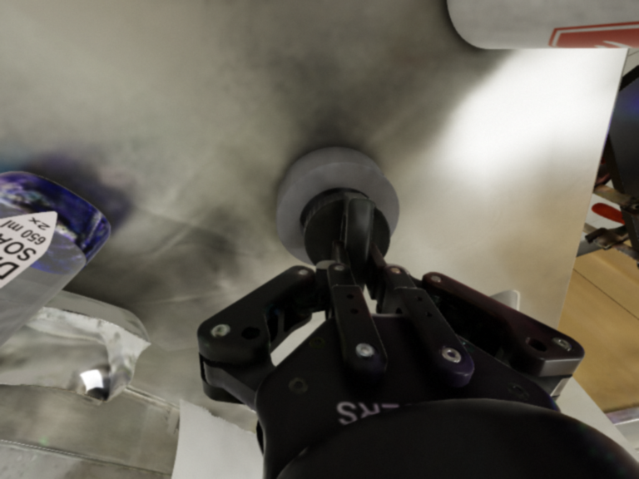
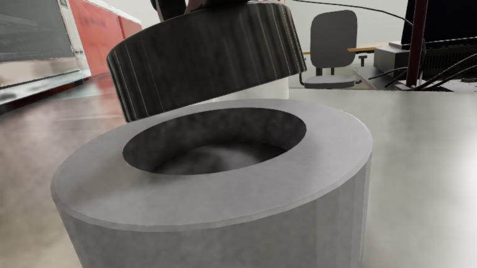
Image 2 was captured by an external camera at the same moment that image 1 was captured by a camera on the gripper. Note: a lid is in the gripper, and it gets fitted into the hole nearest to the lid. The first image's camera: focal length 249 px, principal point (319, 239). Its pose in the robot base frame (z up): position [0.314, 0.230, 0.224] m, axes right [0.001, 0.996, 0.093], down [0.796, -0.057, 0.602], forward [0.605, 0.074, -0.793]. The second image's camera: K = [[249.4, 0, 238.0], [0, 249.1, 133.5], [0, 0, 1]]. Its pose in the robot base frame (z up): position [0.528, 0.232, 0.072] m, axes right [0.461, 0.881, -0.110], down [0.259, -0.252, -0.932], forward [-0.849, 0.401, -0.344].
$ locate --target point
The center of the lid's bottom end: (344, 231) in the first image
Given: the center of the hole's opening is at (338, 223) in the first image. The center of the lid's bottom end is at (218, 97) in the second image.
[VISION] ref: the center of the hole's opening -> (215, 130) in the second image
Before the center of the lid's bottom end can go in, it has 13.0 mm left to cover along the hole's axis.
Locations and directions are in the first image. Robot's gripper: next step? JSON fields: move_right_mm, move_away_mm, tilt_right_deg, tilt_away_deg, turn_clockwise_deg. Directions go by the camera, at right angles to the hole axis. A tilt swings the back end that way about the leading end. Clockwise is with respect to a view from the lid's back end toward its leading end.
{"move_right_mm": -3.1, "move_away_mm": -0.5, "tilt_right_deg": 0, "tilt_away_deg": 14, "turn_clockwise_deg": 0}
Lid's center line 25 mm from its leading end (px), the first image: (348, 243)
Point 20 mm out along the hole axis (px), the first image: (342, 236)
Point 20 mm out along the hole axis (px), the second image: (208, 81)
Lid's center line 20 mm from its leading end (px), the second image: (202, 46)
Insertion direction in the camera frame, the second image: [0.11, 0.93, 0.34]
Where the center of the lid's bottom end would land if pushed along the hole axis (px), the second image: (222, 128)
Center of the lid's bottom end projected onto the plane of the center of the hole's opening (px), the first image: (341, 222)
